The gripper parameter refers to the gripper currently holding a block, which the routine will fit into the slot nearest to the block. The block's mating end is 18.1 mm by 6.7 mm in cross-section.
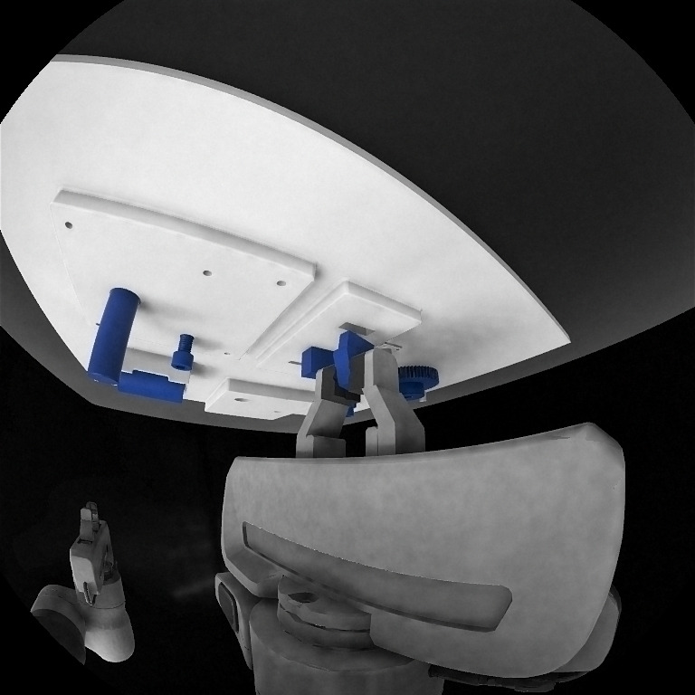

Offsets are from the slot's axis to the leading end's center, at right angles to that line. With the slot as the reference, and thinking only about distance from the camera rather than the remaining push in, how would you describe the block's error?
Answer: Closer to the camera than the target
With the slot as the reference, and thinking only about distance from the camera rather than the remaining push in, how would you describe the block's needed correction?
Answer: Further from the camera
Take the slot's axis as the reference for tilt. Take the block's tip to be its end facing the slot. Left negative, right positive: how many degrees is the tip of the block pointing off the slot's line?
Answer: 7°
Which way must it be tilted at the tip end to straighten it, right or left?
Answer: left
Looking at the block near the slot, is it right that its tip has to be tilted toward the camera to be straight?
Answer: Yes
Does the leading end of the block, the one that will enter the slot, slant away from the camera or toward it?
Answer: away
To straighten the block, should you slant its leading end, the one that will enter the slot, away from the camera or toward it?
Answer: toward
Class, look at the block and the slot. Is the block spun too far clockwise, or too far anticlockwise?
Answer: clockwise
